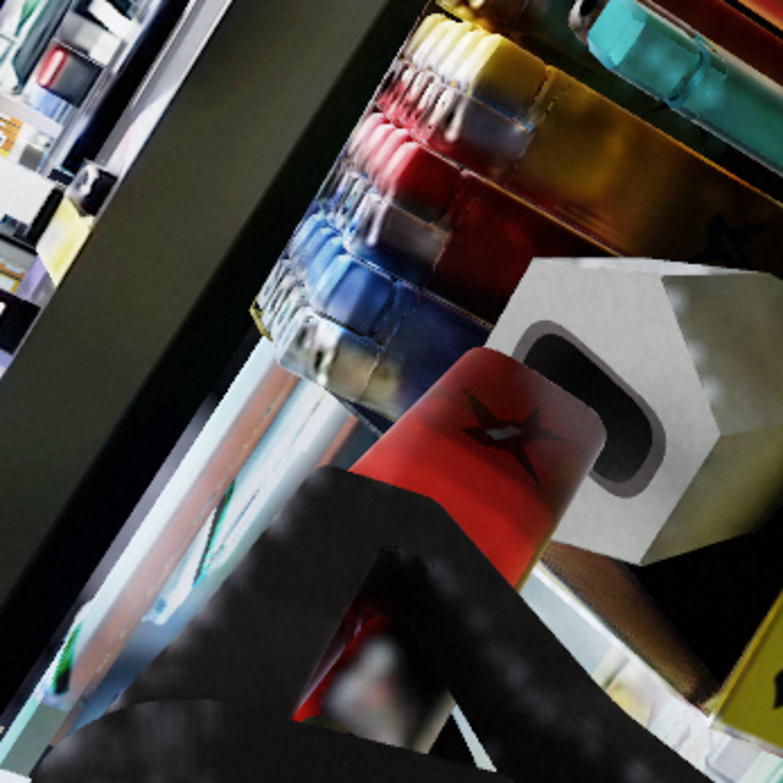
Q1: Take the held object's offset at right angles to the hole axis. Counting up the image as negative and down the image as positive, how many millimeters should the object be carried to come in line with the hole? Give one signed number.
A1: +1.4 mm
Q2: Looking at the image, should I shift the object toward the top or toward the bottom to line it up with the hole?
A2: Shift it toward the bottom of the image.
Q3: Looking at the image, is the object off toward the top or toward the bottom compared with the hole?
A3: It's off toward the top of the image.
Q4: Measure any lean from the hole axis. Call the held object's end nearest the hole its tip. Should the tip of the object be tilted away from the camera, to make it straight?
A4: No
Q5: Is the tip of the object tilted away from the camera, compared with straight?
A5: Yes
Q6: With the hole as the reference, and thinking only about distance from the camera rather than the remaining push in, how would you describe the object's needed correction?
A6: Further from the camera
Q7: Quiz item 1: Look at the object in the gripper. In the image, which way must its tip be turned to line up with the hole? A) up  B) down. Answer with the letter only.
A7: B
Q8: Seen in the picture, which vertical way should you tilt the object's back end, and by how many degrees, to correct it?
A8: Up, 18°
